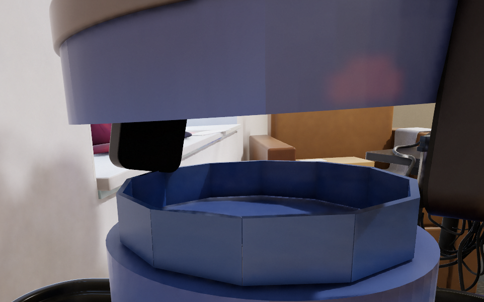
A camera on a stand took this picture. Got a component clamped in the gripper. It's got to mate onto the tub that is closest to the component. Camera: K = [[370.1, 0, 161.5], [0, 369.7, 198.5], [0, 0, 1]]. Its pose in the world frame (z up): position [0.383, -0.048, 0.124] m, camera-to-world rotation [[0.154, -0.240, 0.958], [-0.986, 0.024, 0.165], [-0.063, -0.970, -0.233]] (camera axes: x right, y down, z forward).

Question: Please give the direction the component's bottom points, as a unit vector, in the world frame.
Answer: [-0.01, -0.01, -1.00]
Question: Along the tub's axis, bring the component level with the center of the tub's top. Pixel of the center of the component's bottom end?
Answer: (250, 186)
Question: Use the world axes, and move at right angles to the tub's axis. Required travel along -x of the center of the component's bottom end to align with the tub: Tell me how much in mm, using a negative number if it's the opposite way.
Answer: -8.9
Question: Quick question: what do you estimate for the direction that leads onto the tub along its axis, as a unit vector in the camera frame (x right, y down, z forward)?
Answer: [0.06, 0.97, 0.23]
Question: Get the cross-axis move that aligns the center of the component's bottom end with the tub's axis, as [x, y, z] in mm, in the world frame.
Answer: [8.9, -1.6, 0.0]
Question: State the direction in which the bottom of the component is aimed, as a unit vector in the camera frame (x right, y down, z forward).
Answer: [0.07, 0.97, 0.22]
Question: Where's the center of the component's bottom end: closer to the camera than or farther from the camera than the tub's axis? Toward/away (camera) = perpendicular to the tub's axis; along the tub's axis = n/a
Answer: Closer
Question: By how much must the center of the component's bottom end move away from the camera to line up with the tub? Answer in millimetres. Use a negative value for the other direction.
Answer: 9.0
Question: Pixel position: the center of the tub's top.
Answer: (254, 178)
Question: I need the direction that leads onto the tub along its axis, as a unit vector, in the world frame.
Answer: [0.00, 0.00, -1.00]
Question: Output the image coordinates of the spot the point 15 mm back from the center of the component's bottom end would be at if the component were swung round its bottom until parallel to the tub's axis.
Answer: (249, 34)
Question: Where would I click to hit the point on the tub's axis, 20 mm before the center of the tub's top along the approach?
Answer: (254, 91)
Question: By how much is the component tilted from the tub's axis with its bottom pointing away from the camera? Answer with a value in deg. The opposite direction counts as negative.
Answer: -0.5
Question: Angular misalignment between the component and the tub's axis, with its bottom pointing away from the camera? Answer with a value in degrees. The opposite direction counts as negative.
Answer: -0.5
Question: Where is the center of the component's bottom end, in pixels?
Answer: (250, 112)
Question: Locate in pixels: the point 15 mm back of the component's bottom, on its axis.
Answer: (249, 34)
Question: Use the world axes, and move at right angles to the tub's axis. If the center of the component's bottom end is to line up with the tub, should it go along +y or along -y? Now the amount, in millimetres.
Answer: -y, 1.6 mm
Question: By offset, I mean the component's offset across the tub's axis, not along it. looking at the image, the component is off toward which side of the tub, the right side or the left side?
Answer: the left side
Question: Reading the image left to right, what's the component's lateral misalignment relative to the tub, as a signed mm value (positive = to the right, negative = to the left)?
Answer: -0.9 mm
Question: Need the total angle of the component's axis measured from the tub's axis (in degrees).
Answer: 0.6°
